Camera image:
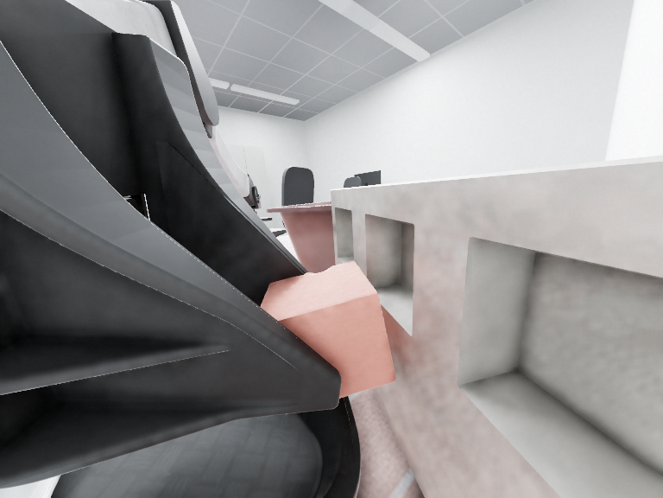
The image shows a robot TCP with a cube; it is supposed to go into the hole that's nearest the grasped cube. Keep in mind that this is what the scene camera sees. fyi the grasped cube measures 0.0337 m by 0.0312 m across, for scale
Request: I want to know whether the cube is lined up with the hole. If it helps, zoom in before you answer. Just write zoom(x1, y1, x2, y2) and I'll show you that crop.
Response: zoom(200, 130, 560, 490)
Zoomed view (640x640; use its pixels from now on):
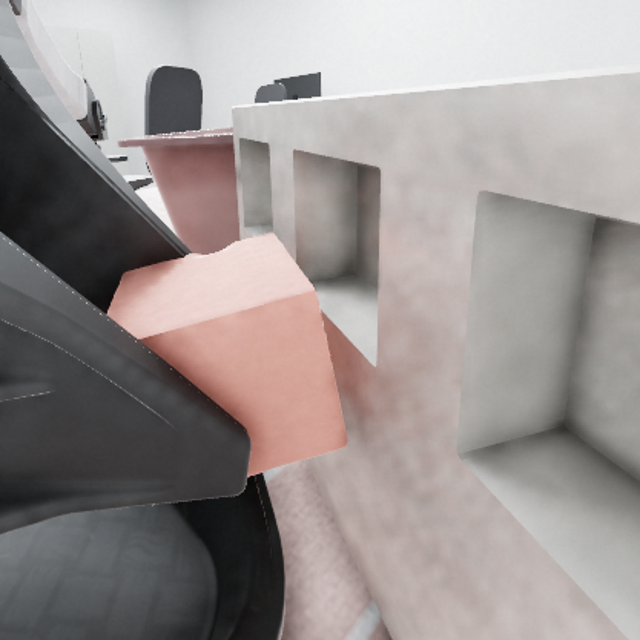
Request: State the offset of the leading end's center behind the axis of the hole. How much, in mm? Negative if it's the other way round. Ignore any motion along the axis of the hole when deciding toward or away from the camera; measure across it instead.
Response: 8
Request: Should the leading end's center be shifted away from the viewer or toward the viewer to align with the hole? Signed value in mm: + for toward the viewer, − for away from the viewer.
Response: 8
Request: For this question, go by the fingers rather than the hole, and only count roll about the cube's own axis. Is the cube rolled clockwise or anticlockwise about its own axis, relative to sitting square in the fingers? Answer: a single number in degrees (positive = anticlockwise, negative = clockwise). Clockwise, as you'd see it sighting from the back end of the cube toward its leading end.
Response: 5
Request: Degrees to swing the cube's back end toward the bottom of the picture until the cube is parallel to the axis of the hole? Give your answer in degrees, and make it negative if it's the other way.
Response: -6
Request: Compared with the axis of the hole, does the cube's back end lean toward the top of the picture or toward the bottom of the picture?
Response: down
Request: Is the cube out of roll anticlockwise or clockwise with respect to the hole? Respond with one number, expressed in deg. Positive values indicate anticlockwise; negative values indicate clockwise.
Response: 1
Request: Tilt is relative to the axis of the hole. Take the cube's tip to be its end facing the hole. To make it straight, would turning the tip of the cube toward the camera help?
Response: No
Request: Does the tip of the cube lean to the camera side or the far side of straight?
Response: It leans to the camera side, by 10°.
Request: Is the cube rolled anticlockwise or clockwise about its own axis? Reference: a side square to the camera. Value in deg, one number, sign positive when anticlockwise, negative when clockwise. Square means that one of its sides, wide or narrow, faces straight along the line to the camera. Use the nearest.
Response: -32
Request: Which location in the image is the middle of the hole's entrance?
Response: [327, 240]
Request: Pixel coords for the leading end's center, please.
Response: [307, 323]
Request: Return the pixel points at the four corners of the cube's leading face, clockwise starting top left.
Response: [274, 230], [318, 288], [352, 448], [300, 344]
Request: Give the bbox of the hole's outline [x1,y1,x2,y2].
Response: [292, 148, 380, 369]
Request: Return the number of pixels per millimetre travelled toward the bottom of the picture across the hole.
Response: 5.1
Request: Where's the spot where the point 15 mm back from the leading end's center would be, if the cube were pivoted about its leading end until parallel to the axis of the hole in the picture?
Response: [236, 335]
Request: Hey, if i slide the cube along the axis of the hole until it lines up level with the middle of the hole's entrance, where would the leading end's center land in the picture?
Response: [327, 319]
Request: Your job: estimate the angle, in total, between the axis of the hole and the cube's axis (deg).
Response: 12
